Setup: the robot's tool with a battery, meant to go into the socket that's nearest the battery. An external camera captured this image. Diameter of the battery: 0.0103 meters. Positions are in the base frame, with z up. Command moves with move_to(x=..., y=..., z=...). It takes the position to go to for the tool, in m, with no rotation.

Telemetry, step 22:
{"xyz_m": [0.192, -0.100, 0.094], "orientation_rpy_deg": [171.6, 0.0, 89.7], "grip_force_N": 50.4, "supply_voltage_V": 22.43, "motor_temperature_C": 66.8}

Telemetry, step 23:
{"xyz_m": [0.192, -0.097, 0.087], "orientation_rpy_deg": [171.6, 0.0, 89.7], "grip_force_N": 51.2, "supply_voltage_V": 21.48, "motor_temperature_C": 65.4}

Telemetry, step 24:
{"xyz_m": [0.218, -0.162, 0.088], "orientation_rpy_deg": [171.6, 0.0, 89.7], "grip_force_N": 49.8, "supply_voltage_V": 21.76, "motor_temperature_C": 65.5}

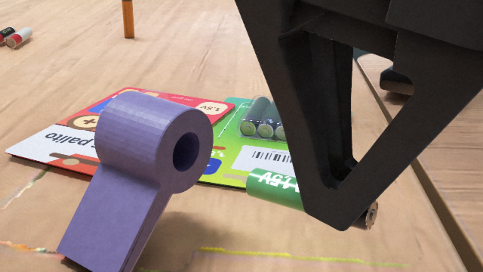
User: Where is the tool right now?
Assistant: [0.218, -0.162, 0.088]

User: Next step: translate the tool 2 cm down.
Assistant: move_to(x=0.218, y=-0.162, z=0.068)

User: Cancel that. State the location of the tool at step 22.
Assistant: [0.192, -0.100, 0.094]
